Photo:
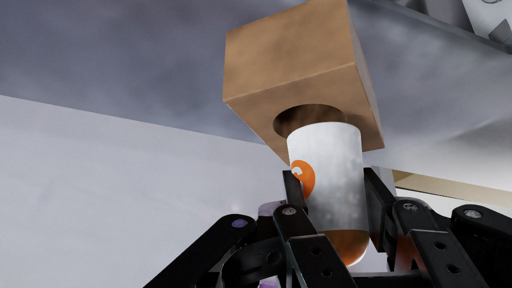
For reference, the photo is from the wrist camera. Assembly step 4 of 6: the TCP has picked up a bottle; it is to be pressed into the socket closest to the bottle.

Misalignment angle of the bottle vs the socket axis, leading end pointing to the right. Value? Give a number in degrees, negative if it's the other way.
-1
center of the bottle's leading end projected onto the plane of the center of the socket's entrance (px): (321, 123)

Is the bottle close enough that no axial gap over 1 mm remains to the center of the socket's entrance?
no
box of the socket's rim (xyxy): [272, 103, 346, 141]
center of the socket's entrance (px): (309, 124)
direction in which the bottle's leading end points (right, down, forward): [-0.03, -0.92, 0.38]

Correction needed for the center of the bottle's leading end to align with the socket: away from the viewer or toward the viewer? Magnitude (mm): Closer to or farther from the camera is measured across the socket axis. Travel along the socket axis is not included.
0 mm

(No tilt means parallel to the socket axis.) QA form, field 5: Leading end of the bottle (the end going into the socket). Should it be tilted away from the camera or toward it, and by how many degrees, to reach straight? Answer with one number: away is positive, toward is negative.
6°
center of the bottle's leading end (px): (322, 136)
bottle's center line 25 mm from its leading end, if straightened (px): (327, 185)
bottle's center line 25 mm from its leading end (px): (328, 187)
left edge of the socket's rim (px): (273, 127)
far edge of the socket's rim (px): (311, 141)
